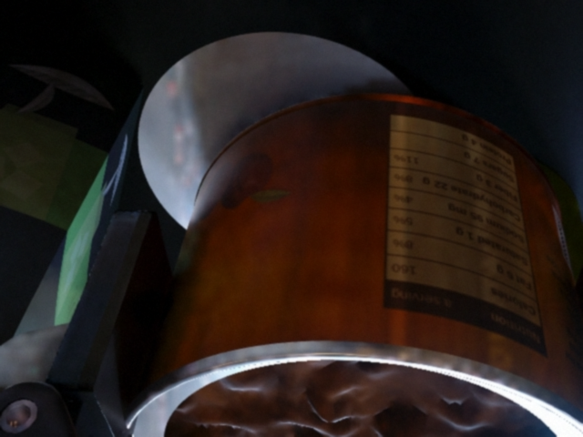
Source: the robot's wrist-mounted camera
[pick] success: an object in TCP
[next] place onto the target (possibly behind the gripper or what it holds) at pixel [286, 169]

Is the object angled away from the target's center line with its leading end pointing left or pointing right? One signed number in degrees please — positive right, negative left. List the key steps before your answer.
Leading end at (371, 242)
30 mm back along its center line: (365, 348)
If it were straight, that would be at (364, 346)
The difference has a component of 1.4 px right
At about 4.88 px/mm, that's 1.4 / 4.88 = 0.3 mm
Its back end leans asin(0.3 / 30) = 1° that way, so its leading end points left
=> -1

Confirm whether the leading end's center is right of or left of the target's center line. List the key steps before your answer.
Leading end at (371, 242), target at (286, 169)
Gap along the axis ≈ 10.2 mm
Pushed straight on, it lands at (372, 213)
Its miss has a component of 91.8 px right
Scale that way ≈ 4.13 px/mm
Offset = 91.8 / 4.13 = 22.2 mm
=> right

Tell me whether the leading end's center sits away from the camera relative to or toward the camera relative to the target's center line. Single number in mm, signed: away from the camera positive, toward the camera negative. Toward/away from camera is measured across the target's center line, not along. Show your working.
Leading end at (371, 242), target at (286, 169)
Gap along the axis ≈ 10.2 mm
Pushed straight on, it lands at (372, 213)
Its miss has a component of 32.9 px away from the camera
Scale that way ≈ 3.09 px/mm
Offset = 32.9 / 3.09 = 10.6 mm
=> 10.6

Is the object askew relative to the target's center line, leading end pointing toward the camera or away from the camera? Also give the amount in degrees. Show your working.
If it were straight, the object would be seen about 45° from end-on
It's seen about 47° from end-on
Its back end leans 47 - 45 = 2° away from the camera, so its leading end points toward the camera
=> 2° toward

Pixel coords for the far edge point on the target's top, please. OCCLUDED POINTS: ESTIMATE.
(279, 269)

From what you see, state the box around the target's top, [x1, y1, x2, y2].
[138, 32, 439, 270]

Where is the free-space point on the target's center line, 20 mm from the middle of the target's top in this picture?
(274, 227)

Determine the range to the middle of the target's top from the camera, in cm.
16.6 cm

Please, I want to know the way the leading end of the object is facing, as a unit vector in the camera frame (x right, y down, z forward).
[0.12, -0.70, 0.70]
